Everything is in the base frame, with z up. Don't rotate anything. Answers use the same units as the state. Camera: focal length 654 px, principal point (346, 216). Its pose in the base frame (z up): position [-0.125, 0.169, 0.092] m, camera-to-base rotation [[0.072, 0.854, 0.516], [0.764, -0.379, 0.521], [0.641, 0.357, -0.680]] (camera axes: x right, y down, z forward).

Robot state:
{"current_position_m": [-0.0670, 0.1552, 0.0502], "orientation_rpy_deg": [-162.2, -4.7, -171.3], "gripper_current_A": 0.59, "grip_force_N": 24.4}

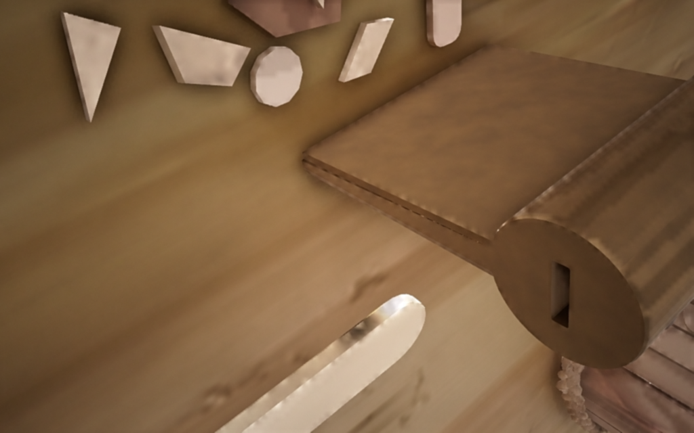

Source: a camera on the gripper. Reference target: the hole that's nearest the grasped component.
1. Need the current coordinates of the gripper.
[-0.0670, 0.1552, 0.0502]
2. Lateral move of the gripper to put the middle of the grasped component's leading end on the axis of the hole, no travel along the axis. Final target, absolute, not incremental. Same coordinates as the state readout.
[-0.0603, 0.1561, 0.0571]
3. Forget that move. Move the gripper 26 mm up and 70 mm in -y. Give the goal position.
[-0.0670, 0.0852, 0.0762]
